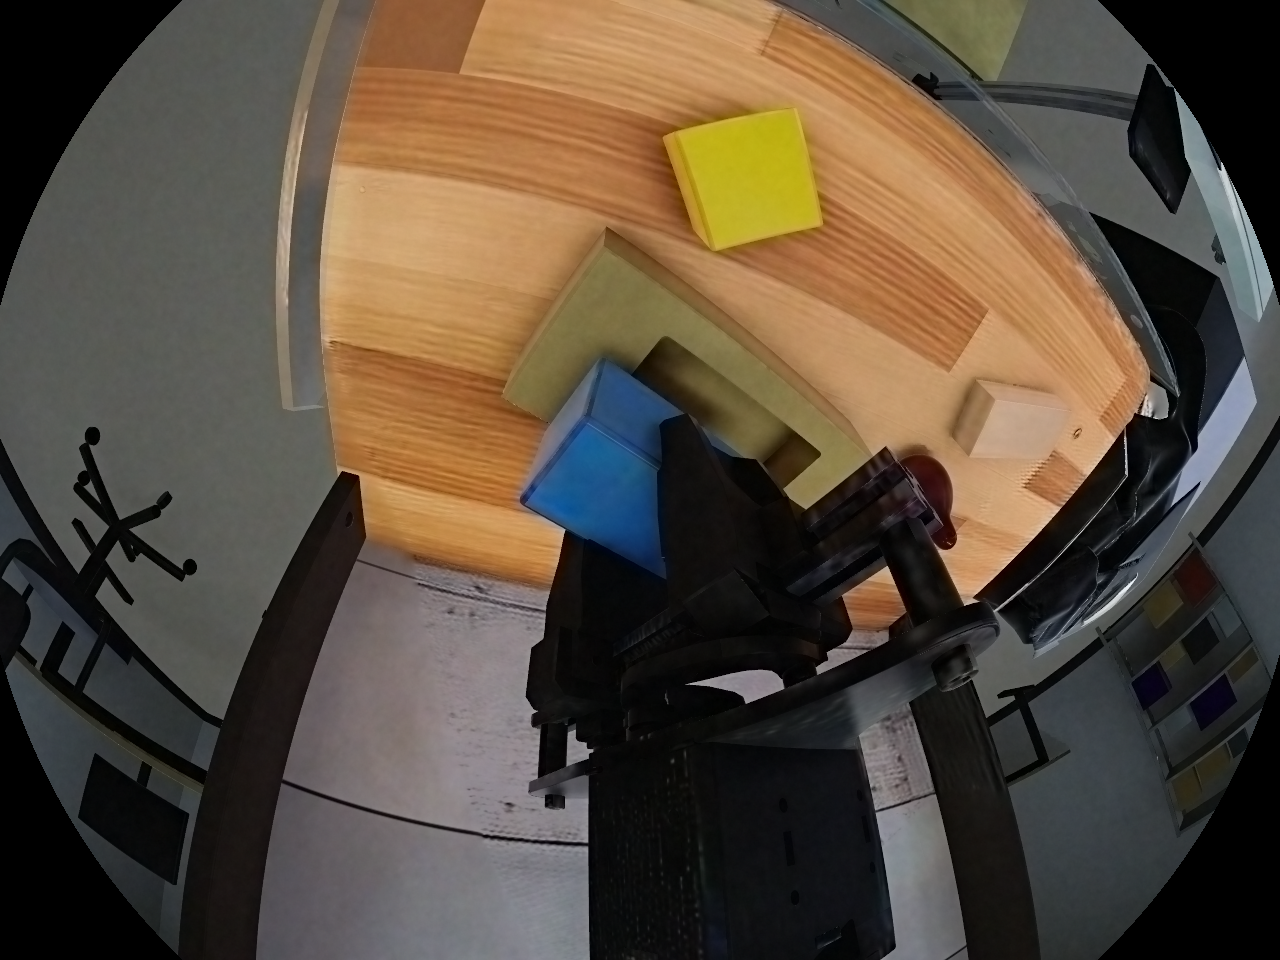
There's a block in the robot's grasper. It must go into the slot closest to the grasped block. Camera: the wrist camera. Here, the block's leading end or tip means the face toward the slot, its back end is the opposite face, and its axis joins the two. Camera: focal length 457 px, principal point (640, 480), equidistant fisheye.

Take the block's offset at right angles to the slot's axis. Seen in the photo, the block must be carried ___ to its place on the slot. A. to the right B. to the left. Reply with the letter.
A
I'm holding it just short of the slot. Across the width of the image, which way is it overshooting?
To the left.
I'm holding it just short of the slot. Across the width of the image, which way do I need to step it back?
To the right.
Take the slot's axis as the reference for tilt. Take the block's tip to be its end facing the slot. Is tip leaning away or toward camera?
away
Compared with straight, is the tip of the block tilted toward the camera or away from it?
The tip is tilted 2.9° away from the camera.
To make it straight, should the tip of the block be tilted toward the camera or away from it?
The tip should be tilted 2.9° toward the camera.
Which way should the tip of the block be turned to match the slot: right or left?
Left
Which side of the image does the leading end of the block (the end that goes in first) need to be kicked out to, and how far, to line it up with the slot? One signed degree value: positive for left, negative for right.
5.1°
